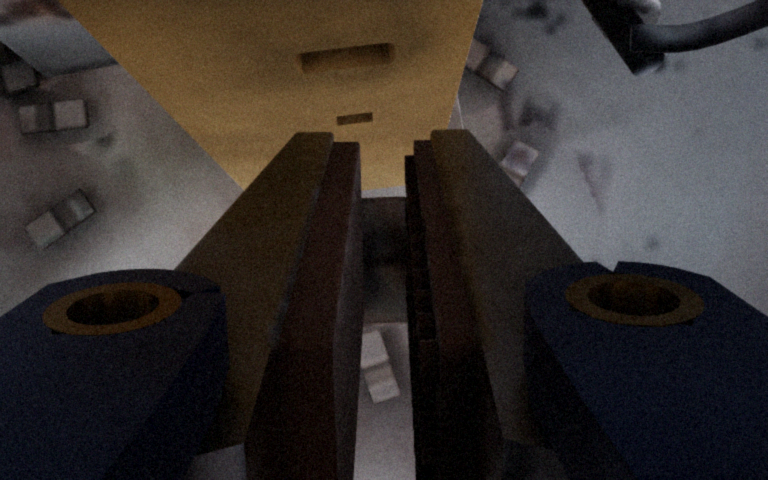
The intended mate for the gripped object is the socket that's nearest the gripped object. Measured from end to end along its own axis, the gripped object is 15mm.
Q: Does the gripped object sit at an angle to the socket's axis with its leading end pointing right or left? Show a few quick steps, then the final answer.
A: Leading end at (381, 198)
10 mm back along its center line: (384, 280)
If it were straight, that would be at (391, 279)
The difference has a component of 7.0 px left
At about 8.3 px/mm, that's 7.0 / 8.3 = 0.8 mm
Its tail end leans asin(0.8 / 10) = 5° that way, so its leading end points right
Answer: right
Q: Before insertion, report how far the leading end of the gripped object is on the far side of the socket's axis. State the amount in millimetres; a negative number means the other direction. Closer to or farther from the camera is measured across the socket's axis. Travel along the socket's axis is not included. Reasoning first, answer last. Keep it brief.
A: Leading end at (381, 198), socket at (345, 58)
Gap along the axis ≈ 17.0 mm
Pushed straight in, it lands at (364, 64)
Its miss has a component of 7.7 px away from the camera
Scale that way ≈ 2.6 px/mm
Offset = 7.7 / 2.6 = 3.0 mm
Answer: 3.0
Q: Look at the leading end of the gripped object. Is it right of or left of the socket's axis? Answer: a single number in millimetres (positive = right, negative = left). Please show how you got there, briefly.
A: Leading end at (381, 198), socket at (345, 58)
Gap along the axis ≈ 17.0 mm
Pushed straight in, it lands at (364, 64)
Its miss has a component of 18.4 px right
Scale that way ≈ 8.18 px/mm
Offset = 18.4 / 8.18 = 2.2 mm
Answer: 2.2
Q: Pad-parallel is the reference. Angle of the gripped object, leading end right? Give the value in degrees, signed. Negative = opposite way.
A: -1
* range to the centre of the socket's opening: 10.7 cm
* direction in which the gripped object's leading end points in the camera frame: [-0.04, -0.99, 0.13]
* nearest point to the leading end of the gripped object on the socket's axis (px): (362, 196)
